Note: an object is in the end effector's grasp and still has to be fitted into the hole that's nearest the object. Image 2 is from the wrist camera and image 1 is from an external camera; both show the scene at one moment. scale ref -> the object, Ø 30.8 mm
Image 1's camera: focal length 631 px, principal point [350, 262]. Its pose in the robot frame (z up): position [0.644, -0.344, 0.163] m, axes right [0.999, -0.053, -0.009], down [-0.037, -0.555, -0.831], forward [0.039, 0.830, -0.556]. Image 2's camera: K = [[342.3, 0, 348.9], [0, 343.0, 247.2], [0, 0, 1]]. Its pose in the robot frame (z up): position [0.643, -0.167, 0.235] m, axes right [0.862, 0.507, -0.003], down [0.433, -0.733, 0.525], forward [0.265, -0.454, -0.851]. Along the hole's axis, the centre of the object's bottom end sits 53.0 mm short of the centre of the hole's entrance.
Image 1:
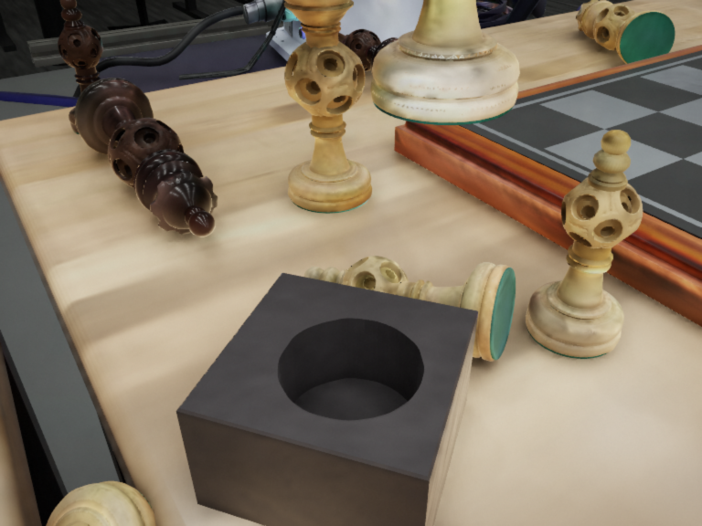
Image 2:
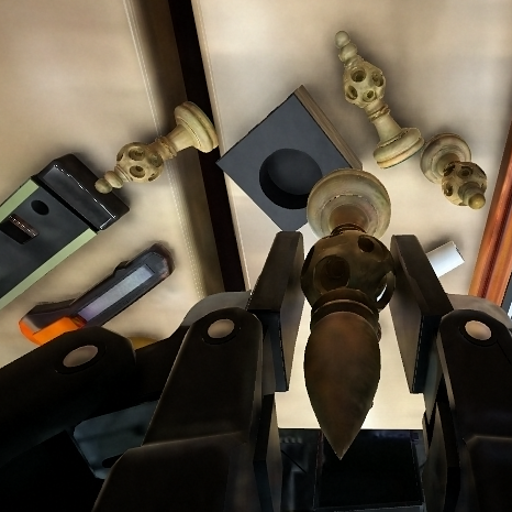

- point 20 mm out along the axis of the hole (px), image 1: [349, 293]
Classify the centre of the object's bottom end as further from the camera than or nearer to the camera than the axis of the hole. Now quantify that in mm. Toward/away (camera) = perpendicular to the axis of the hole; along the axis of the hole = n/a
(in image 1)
further, 26.1 mm
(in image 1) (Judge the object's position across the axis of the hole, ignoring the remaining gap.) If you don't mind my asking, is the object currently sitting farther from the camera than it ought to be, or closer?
farther
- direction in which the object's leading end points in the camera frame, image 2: [0.00, -0.53, 0.85]
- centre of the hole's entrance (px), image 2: [291, 180]
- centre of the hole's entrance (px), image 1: [350, 364]
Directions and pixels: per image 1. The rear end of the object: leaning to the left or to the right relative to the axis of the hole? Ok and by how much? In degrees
0°
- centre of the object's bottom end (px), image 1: [441, 99]
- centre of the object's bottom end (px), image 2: [348, 206]
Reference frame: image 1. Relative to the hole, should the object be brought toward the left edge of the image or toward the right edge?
It should be brought toward the left edge.
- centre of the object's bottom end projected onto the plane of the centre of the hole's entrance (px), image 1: [427, 298]
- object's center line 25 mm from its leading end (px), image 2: [348, 240]
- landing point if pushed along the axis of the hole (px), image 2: [349, 162]
